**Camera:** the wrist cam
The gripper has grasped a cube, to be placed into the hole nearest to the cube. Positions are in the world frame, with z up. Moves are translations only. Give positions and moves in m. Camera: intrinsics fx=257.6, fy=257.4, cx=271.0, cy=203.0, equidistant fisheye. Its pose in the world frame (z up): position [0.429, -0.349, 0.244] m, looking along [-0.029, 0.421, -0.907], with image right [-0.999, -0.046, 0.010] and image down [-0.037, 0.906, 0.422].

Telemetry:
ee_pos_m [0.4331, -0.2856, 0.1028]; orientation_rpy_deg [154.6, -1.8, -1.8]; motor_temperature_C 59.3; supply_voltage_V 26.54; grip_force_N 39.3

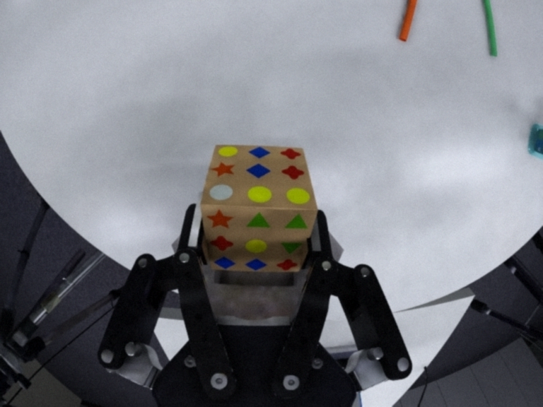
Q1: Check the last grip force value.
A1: 39.3 N
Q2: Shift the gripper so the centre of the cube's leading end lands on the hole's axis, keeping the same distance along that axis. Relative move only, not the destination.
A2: [-0.0004, 0.0003, 0.0006]
